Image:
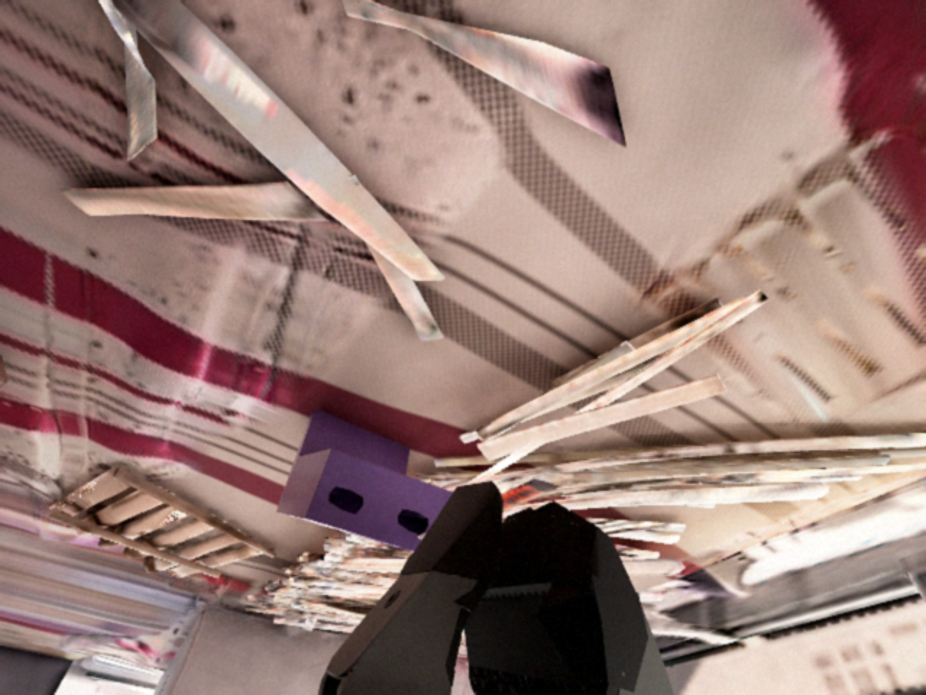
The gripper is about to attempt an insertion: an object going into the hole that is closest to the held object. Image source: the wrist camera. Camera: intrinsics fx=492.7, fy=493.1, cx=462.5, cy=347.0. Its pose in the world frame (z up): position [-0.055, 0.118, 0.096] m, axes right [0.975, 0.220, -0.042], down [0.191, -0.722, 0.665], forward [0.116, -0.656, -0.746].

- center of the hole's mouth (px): (413, 521)
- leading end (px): (426, 539)
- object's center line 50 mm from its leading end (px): (498, 505)
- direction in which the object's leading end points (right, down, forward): [-0.42, 0.48, 0.77]
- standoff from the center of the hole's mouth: 0.8 mm
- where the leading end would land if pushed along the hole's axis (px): (425, 539)
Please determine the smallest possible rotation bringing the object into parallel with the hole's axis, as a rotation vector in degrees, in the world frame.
[13, -1, -7]
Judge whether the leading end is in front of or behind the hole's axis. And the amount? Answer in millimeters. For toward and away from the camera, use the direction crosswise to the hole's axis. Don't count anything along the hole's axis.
behind, 5.7 mm
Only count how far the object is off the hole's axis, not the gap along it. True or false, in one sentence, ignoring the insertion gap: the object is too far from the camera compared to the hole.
True, it is too far from the camera.
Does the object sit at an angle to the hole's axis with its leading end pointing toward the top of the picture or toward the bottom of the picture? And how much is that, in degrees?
down, 13 deg
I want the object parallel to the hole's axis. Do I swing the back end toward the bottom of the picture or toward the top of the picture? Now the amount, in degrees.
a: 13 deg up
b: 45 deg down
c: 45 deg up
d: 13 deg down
d
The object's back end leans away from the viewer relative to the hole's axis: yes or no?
no
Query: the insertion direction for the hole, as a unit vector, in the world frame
[-0.33, -0.83, -0.45]
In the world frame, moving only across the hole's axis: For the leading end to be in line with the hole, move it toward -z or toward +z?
-z
